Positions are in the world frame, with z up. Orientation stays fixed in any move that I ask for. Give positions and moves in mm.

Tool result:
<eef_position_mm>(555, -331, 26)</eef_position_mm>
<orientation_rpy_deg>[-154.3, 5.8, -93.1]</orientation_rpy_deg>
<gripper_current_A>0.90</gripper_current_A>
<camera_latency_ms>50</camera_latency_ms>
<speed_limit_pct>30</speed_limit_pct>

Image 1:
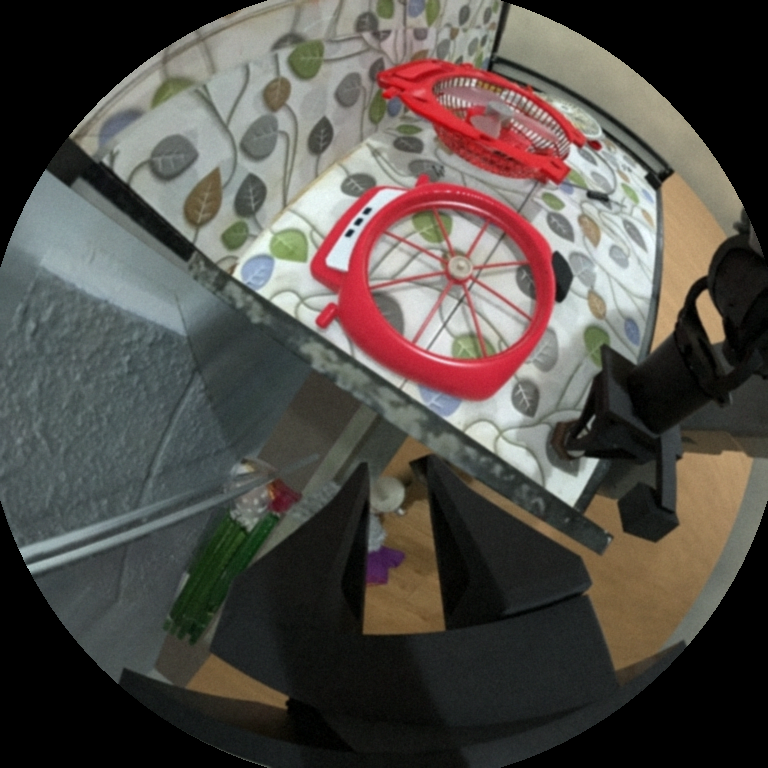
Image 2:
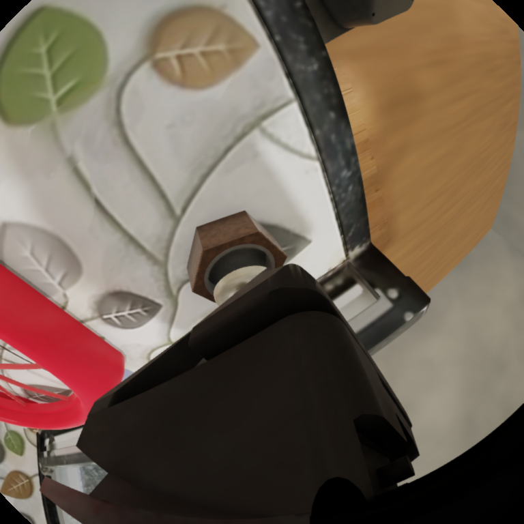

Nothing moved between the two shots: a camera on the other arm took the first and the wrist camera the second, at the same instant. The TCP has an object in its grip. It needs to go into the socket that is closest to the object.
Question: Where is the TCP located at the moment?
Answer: (555, -331, 26)
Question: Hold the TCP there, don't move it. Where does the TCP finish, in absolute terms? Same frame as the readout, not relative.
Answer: (555, -331, 26)
